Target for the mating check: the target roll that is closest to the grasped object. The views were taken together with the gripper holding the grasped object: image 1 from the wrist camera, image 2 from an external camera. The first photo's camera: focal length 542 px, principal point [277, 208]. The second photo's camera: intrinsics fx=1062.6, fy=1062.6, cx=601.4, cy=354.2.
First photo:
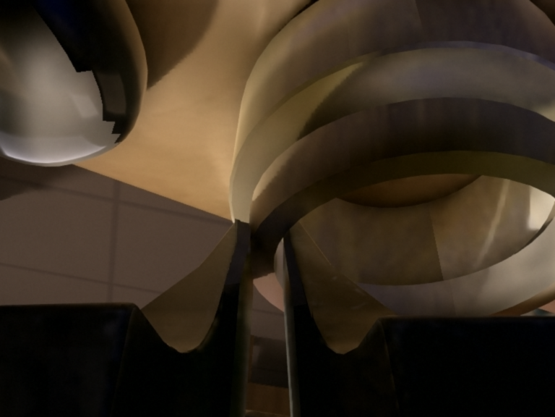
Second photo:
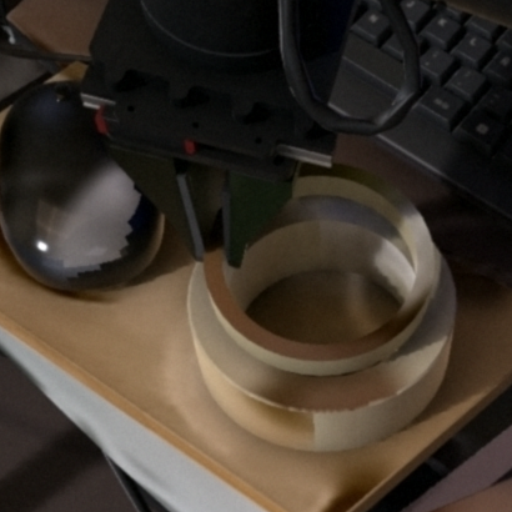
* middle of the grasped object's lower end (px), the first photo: [412, 220]
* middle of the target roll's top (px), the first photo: [413, 212]
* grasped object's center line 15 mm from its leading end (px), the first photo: [419, 267]
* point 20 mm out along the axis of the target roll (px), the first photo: [423, 266]
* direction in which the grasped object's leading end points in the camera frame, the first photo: [0.02, -0.81, 0.59]
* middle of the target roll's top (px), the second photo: [325, 295]
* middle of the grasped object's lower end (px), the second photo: [322, 274]
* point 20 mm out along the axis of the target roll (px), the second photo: [325, 269]
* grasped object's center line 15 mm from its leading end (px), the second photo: [321, 257]
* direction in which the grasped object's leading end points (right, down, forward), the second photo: [-0.21, 0.38, 0.90]
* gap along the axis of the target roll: 8 mm
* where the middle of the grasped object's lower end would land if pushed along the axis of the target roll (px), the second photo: [322, 284]
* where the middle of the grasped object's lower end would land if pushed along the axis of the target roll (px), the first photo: [408, 199]
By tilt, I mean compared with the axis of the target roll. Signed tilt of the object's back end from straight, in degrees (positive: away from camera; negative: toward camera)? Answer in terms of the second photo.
-7°
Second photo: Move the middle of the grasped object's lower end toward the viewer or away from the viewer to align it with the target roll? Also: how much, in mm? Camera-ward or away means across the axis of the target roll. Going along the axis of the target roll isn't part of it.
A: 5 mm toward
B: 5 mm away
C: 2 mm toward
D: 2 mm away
A
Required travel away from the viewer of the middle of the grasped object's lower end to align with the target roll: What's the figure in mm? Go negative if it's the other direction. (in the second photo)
-5
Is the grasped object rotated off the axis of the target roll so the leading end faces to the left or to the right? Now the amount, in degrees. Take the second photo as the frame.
right, 1°
